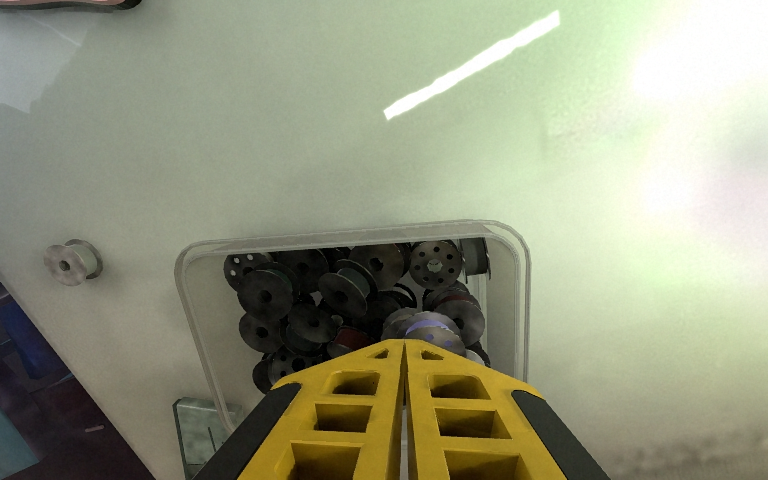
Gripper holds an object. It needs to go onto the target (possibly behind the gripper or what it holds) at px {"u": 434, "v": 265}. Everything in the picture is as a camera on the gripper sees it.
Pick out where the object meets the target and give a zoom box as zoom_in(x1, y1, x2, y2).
zoom_in(320, 190, 510, 380)
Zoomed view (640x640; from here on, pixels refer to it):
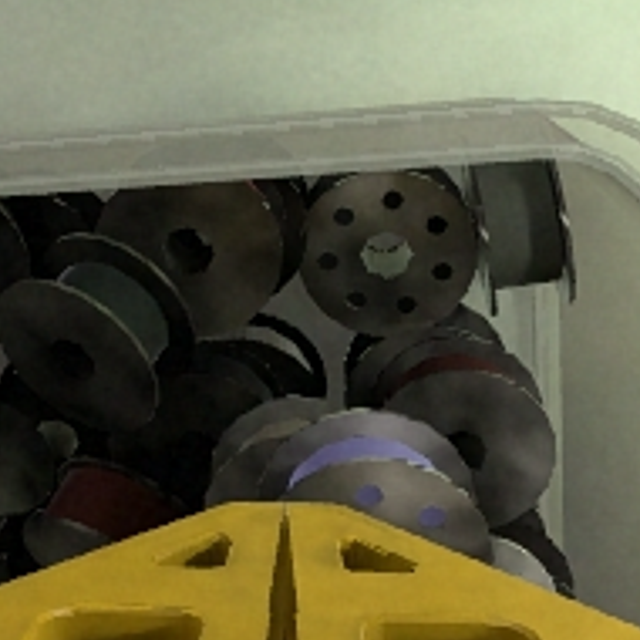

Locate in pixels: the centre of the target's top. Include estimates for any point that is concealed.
[386, 255]

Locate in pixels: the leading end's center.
[365, 506]

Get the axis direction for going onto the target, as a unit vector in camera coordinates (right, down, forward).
[0.11, -0.30, 0.95]

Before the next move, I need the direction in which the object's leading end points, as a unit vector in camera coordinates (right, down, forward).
[0.04, -0.29, 0.96]

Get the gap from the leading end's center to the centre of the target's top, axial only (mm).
28.4

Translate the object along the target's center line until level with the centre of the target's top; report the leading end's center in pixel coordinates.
[360, 365]

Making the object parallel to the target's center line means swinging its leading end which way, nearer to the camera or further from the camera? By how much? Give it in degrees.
1° nearer

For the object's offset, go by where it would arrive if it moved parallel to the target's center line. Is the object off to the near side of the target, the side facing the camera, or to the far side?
far

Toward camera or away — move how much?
14.2 mm toward the camera.
